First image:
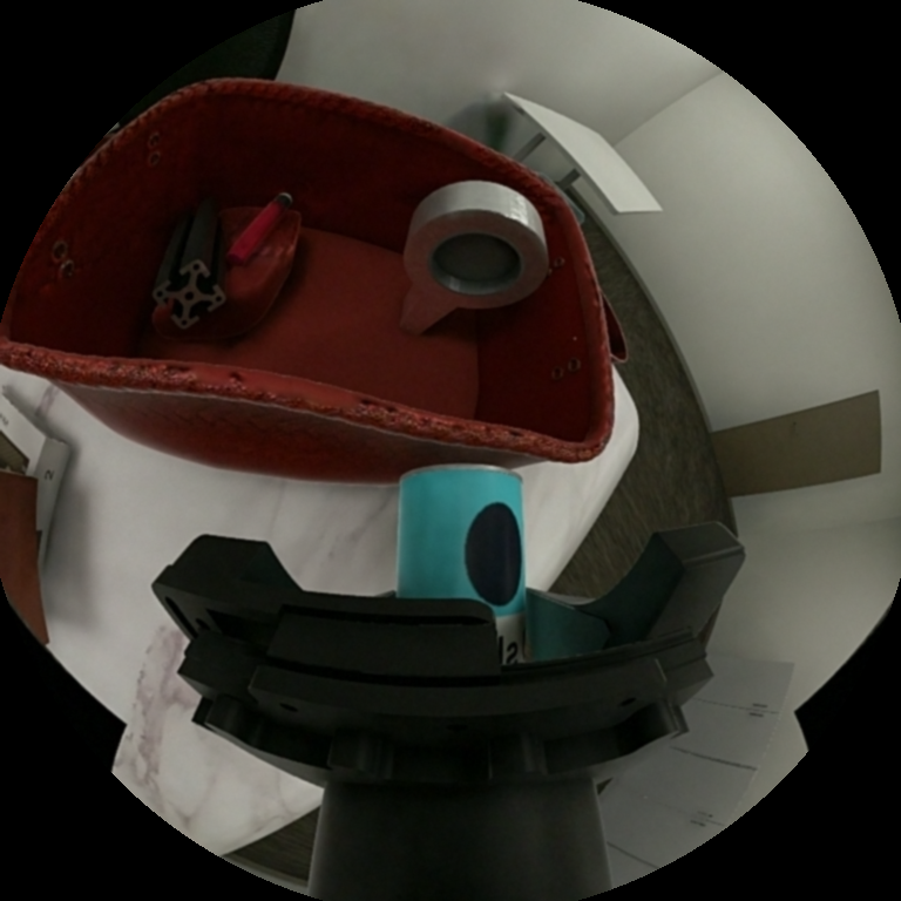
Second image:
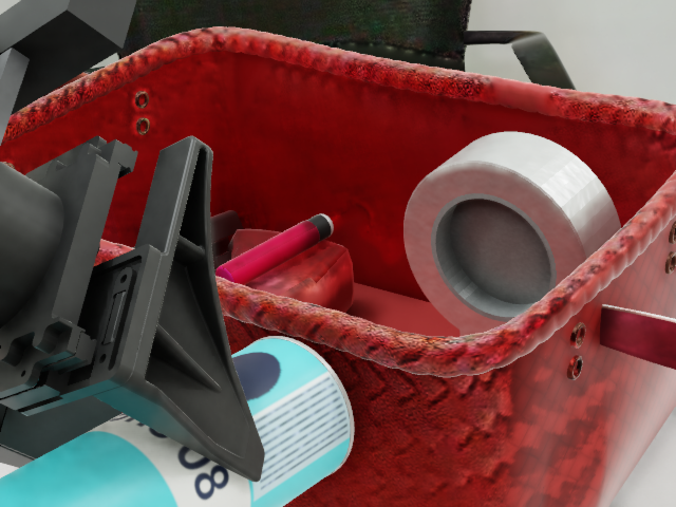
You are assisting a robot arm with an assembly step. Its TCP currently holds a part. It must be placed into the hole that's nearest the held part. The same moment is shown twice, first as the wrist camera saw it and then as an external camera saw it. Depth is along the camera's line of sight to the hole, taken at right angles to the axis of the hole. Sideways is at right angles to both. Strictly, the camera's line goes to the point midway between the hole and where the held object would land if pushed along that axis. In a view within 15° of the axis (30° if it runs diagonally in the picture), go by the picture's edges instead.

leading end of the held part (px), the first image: [461, 482]
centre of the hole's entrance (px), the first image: [475, 266]
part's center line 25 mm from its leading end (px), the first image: [461, 531]
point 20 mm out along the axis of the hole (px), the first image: [475, 286]
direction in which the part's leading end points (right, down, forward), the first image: [0.01, -0.94, 0.35]
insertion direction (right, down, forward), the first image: [0.06, -0.97, 0.22]
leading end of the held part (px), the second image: [293, 407]
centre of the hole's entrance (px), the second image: [491, 258]
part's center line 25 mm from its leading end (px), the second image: [254, 430]
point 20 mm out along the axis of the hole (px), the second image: [471, 276]
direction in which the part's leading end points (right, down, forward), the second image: [0.60, -0.29, 0.75]
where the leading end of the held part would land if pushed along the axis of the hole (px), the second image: [479, 247]
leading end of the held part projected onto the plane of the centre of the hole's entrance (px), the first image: [471, 259]
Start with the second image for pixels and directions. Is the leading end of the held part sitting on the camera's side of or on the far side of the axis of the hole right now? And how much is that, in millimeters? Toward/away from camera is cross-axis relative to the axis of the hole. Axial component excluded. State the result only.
1.2 mm to the far side
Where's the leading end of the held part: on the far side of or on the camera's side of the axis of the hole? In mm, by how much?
1.2 mm to the far side
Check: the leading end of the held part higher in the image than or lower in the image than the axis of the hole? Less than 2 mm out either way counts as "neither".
higher
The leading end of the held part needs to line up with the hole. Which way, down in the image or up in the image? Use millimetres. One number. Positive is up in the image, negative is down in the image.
-8.1
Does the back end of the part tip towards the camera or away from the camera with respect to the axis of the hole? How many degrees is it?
6° towards
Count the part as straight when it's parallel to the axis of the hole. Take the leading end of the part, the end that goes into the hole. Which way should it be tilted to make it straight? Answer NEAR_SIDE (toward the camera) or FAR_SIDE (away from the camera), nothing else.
NEAR_SIDE
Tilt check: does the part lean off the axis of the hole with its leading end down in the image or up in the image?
down
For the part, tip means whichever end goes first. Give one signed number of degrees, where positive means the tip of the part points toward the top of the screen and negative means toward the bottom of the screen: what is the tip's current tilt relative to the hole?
-7
